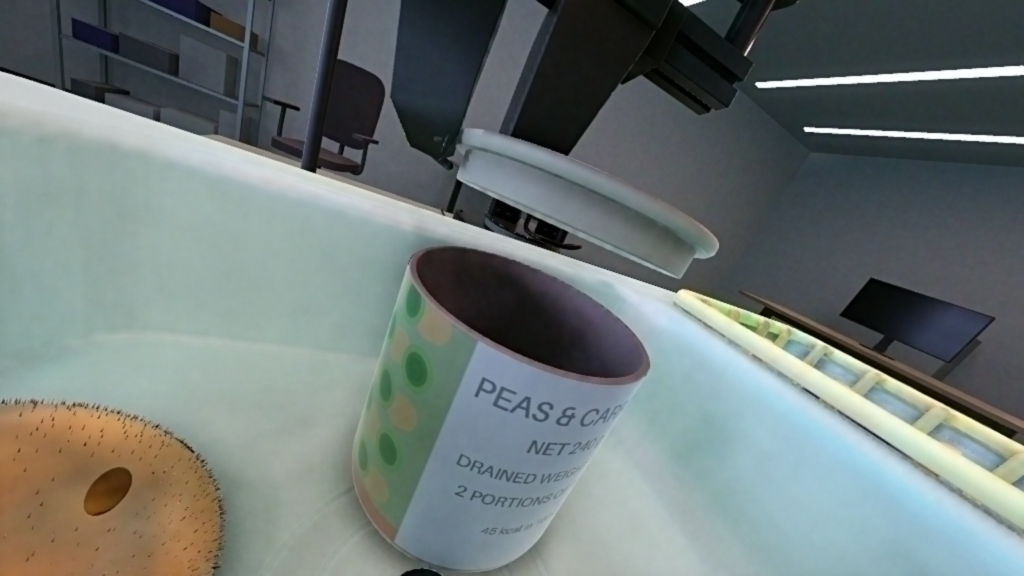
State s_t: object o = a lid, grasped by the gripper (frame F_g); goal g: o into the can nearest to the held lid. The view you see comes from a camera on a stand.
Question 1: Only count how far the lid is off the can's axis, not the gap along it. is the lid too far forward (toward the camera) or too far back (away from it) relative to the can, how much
too far back, 6 mm

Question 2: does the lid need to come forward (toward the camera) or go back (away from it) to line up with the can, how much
forward, 6 mm

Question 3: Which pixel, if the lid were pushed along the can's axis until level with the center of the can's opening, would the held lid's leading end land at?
(535, 291)

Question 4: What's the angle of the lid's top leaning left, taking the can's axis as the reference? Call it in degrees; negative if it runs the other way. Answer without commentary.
0

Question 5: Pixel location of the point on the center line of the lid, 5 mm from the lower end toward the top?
(573, 209)

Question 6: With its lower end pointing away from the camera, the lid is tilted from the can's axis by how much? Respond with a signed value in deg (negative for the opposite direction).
-6

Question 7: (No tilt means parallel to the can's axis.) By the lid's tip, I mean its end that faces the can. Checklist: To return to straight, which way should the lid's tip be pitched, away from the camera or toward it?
The tip should be pitched 6° away from the camera.

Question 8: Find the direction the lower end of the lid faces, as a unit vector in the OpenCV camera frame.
[-0.40, 0.89, 0.22]

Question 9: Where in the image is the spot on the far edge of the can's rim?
(544, 272)

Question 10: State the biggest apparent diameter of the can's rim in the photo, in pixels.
248 px

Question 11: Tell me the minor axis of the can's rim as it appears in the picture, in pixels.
83 px

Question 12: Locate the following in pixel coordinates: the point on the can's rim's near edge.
(509, 349)

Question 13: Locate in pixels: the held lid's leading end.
(564, 228)

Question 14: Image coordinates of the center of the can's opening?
(533, 297)
